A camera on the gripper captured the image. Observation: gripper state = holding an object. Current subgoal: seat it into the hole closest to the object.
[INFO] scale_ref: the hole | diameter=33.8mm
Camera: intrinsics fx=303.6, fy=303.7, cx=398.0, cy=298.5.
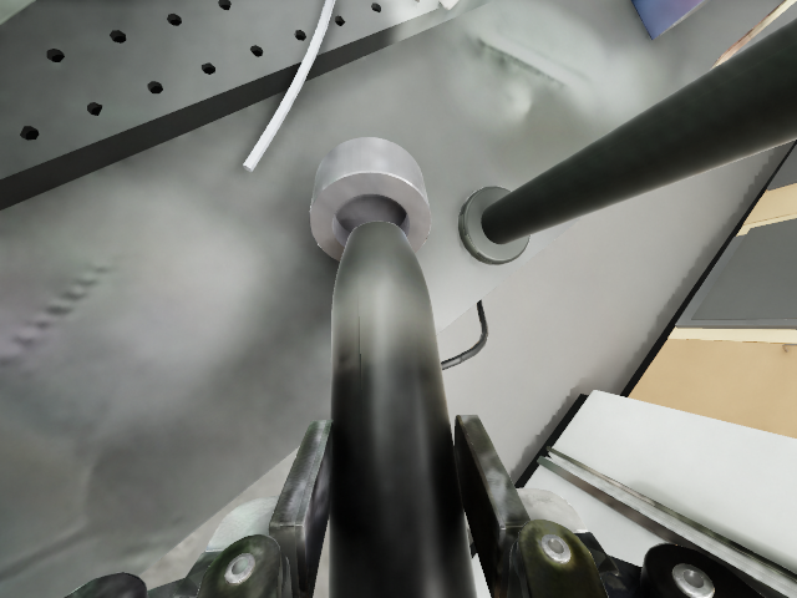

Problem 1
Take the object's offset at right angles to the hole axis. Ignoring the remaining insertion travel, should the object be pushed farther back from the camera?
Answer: No.
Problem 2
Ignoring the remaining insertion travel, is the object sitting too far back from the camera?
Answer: Yes.
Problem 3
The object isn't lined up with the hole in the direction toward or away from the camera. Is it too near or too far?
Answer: Too far
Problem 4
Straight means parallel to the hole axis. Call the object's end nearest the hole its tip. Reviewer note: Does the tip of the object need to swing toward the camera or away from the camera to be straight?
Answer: The tip needs to swing 11° away from the camera.
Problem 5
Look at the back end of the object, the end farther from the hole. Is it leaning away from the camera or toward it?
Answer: Away
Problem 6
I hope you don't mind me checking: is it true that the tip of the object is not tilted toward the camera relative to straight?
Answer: No
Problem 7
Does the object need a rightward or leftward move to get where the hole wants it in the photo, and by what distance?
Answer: Leftward, 2.2 mm
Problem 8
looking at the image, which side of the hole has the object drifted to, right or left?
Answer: right
